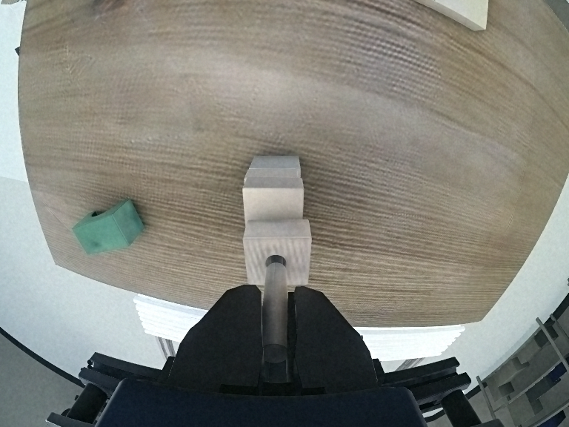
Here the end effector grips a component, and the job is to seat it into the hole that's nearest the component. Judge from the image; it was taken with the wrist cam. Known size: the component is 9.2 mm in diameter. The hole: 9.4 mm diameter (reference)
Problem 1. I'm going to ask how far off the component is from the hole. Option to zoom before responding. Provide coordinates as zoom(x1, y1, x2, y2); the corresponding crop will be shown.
zoom(220, 220, 330, 330)
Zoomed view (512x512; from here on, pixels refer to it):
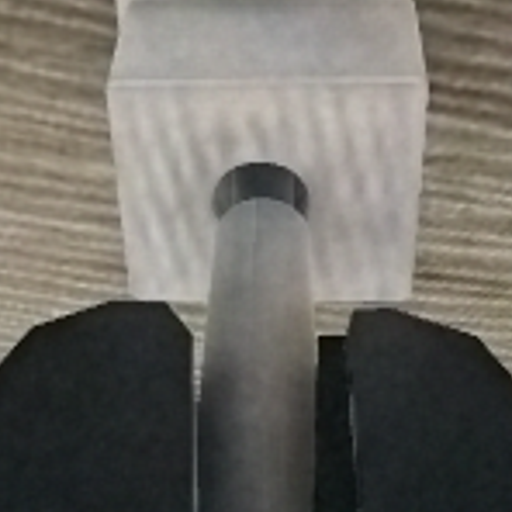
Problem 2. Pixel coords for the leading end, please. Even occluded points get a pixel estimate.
[262, 237]
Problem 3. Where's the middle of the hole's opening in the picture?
[261, 203]
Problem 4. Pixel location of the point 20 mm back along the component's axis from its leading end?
[259, 364]
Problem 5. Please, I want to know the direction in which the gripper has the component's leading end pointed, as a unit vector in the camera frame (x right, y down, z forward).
[-0.01, -0.31, 0.95]
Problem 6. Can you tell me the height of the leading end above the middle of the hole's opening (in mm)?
5
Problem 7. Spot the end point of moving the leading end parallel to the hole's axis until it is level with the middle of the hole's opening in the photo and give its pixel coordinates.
[264, 201]
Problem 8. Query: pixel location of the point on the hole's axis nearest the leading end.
[259, 239]
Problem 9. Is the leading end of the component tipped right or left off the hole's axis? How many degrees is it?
1° left
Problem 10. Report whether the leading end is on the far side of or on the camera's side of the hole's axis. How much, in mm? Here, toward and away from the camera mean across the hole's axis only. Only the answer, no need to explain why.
0 mm
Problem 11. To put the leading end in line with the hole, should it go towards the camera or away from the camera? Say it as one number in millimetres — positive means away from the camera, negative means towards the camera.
0
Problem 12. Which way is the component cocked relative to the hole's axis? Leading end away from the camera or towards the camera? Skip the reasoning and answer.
away
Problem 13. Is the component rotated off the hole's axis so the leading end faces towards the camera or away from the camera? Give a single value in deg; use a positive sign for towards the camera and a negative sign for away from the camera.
-10
